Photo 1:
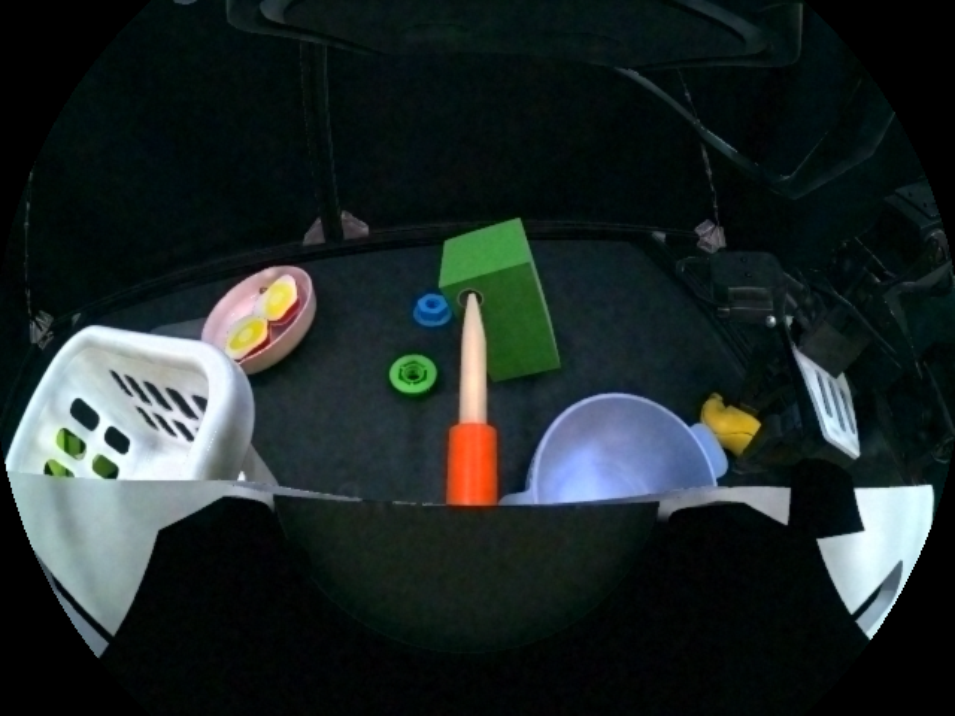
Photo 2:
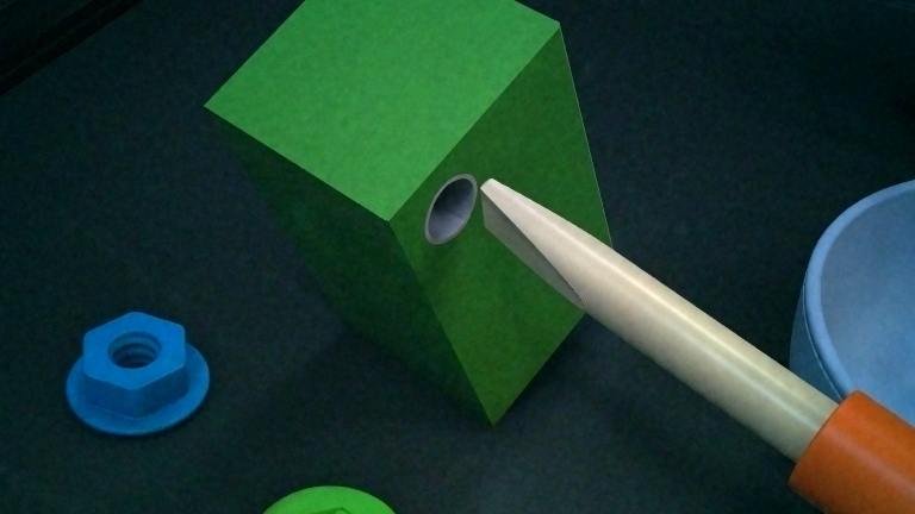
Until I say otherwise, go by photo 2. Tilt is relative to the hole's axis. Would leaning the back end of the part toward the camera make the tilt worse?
No
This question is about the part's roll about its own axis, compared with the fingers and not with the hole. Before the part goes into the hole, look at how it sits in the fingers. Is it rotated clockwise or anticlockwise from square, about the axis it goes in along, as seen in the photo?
It's rotated anticlockwise from square.
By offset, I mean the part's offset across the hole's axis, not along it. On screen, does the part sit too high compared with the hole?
Yes
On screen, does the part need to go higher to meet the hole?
No
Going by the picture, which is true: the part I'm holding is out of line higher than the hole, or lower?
higher
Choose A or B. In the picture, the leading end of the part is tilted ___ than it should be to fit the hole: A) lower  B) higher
B
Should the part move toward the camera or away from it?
away
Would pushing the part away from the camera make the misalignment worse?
No
